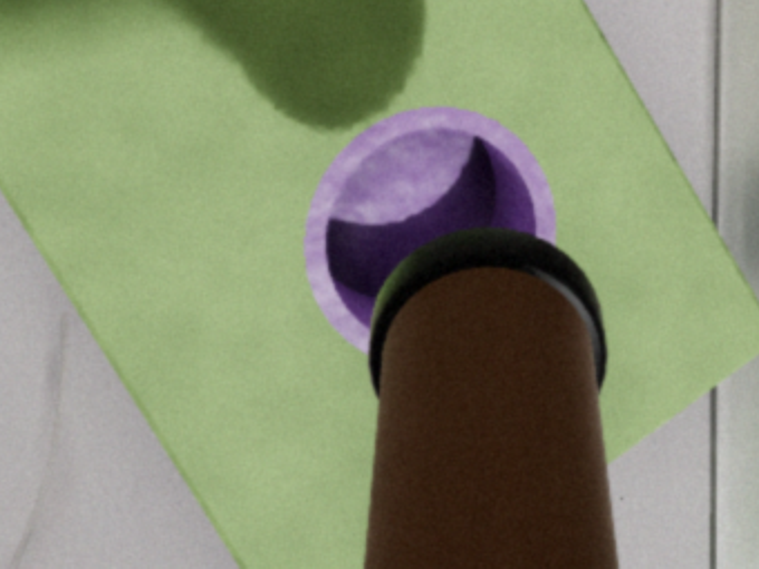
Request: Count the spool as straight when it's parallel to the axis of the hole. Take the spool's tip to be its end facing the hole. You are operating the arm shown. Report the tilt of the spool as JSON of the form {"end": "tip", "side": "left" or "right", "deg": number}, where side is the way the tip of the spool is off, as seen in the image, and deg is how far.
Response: {"end": "tip", "side": "right", "deg": 13}
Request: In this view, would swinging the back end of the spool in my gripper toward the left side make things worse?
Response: Yes
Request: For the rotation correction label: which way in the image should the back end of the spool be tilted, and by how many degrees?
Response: Right, 13°
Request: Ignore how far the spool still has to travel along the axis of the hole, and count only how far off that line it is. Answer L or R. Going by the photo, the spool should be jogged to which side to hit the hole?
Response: R
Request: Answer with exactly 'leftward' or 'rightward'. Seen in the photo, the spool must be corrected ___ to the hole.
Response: rightward
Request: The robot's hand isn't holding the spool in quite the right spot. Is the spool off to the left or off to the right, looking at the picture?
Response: It's off to the left.
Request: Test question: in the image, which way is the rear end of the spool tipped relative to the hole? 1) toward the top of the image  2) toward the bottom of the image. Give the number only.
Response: 2
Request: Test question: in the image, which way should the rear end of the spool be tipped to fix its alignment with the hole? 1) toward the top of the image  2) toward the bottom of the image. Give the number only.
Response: 1
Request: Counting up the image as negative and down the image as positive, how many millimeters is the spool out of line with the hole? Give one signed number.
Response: -2.0 mm
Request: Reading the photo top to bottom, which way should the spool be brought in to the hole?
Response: Toward the bottom
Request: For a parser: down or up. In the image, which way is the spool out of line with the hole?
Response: up
